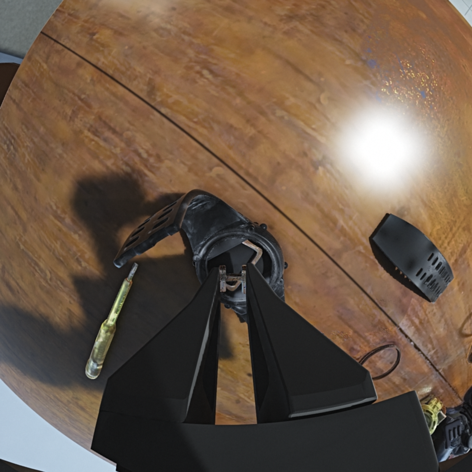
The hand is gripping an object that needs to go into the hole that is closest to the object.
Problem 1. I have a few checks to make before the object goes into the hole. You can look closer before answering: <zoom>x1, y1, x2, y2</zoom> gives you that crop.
<zoom>160, 180, 300, 320</zoom>
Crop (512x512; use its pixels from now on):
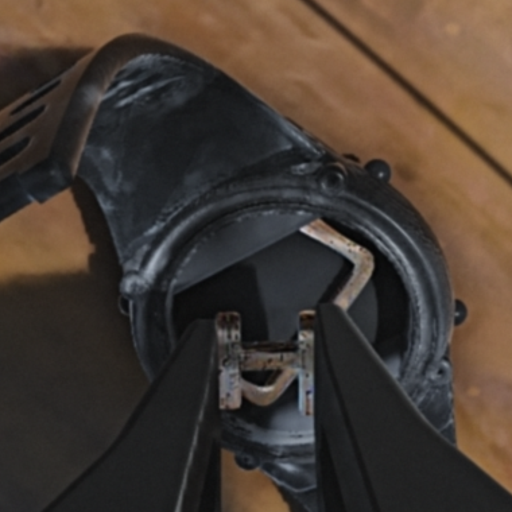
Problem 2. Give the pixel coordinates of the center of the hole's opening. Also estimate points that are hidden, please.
(286, 332)
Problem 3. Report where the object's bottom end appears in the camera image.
(269, 359)
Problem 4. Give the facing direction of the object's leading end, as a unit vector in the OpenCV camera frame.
[-0.01, -0.22, 0.98]
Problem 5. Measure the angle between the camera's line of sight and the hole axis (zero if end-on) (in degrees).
25°
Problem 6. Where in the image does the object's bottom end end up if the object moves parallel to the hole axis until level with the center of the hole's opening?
(275, 329)
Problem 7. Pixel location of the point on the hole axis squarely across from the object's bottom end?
(281, 361)
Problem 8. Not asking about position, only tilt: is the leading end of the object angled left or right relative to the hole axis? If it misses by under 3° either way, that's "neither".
Left
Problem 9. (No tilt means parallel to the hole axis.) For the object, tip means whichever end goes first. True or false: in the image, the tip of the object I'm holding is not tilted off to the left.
False
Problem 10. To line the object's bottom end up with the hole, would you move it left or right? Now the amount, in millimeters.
Right, 2 mm
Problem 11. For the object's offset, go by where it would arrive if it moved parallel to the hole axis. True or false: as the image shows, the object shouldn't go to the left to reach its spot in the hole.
True
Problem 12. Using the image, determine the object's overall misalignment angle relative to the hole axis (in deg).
7°
